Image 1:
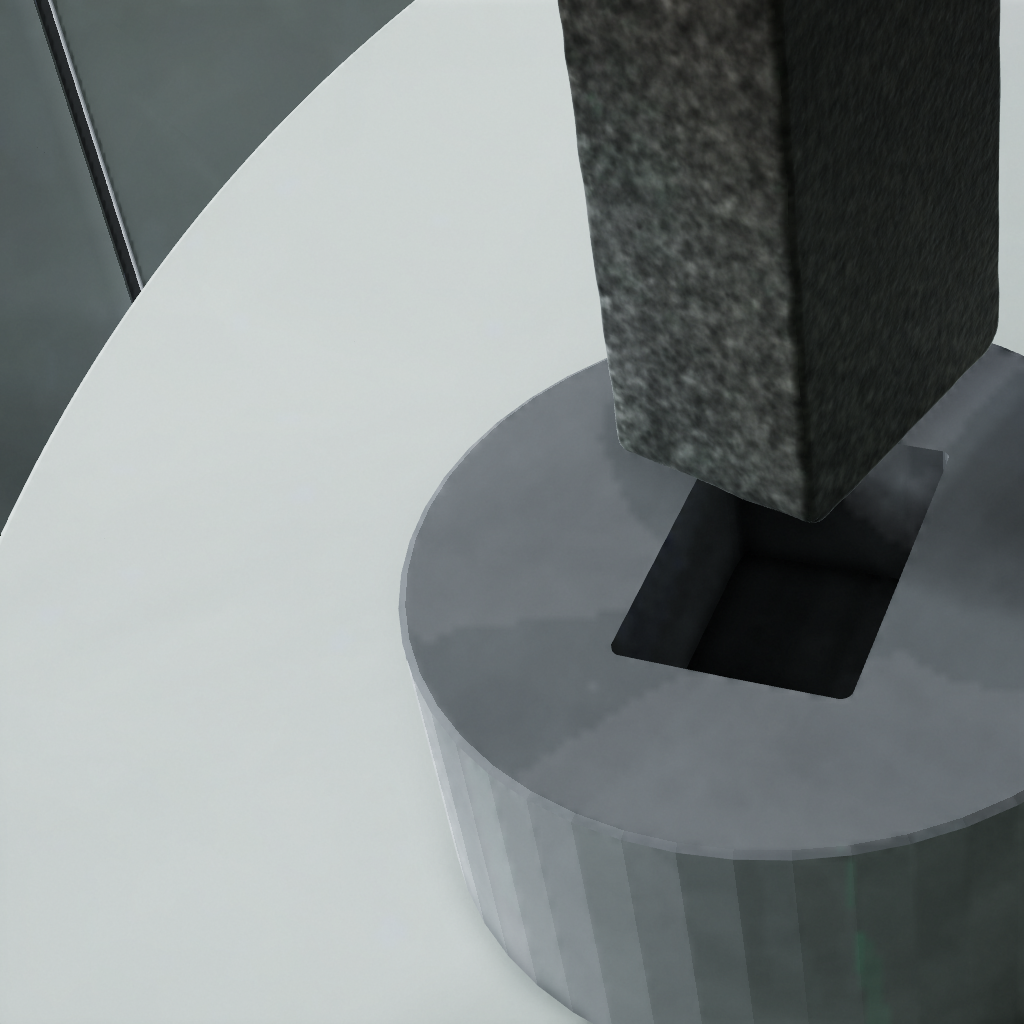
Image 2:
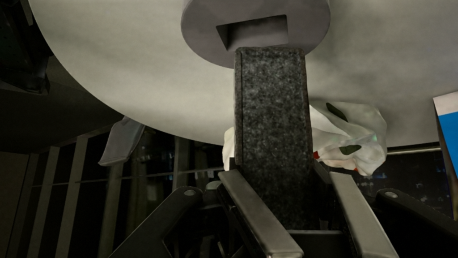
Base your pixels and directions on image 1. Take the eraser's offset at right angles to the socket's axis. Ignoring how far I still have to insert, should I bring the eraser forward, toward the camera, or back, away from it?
I should bring it forward.
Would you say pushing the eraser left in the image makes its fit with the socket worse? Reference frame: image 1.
No
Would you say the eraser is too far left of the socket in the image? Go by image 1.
No
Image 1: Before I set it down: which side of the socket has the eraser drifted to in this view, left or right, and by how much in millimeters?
Right, 5.5 millimeters
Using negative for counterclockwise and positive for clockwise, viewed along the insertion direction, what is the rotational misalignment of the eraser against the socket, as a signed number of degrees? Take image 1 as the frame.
+16°
